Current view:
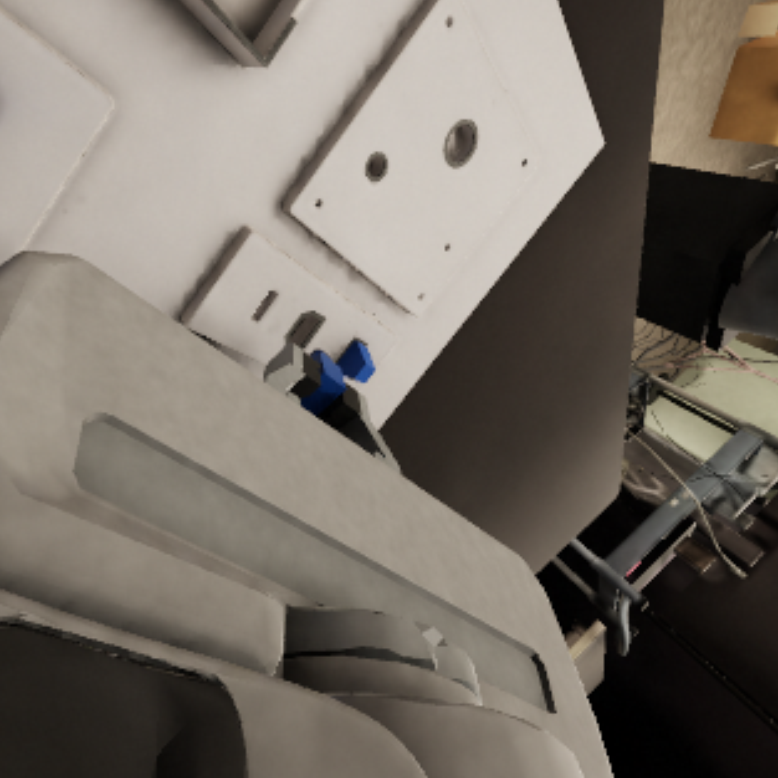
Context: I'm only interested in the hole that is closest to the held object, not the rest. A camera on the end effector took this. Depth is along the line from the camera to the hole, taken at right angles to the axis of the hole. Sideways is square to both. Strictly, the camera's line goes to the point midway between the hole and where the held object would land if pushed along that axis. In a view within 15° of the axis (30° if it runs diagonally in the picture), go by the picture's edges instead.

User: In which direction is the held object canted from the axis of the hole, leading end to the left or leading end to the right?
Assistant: right
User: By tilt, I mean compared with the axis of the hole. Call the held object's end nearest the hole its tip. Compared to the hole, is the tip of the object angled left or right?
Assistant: Right.
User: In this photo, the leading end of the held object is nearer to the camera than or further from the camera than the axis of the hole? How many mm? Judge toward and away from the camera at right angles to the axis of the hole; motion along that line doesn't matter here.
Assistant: nearer, 5.4 mm
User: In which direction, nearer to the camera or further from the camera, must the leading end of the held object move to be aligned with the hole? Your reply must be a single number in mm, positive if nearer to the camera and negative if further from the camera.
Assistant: -5.4
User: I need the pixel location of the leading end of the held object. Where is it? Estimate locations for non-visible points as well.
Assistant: (311, 363)
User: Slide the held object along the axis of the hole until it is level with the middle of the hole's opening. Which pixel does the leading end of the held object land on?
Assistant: (286, 336)
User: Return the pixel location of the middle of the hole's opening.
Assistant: (303, 331)
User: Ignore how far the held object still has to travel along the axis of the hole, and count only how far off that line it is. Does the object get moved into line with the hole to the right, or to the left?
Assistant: right
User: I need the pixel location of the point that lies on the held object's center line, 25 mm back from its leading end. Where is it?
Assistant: (316, 396)
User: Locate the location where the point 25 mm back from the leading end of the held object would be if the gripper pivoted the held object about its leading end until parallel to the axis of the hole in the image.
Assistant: (340, 395)
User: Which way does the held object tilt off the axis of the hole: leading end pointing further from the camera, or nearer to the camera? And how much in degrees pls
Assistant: further, 17°
